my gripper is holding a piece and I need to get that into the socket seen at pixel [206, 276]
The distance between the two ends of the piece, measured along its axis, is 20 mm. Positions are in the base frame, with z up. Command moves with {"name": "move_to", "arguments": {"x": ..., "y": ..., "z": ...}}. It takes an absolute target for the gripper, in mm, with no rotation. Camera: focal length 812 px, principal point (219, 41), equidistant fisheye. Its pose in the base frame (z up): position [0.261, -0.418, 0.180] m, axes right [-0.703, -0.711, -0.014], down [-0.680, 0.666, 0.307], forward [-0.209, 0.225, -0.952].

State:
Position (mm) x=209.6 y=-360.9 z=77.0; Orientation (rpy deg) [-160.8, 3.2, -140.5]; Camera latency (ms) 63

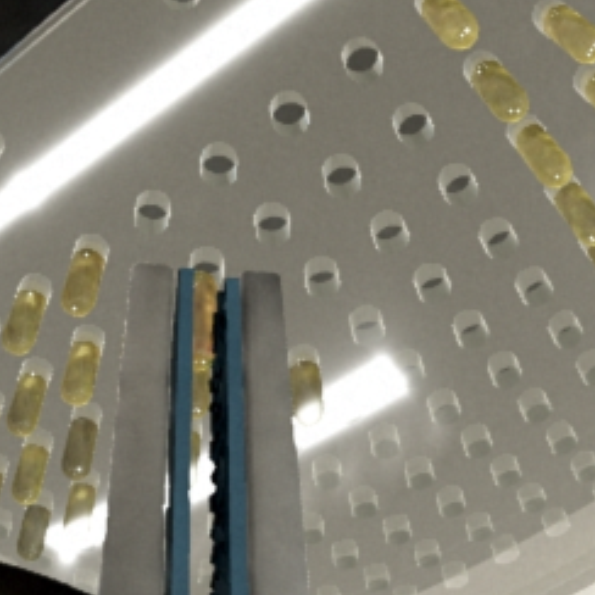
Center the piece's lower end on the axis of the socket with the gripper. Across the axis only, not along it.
{"name": "move_to", "arguments": {"x": 204.9, "y": -357.2, "z": 77.0}}

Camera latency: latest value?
63 ms
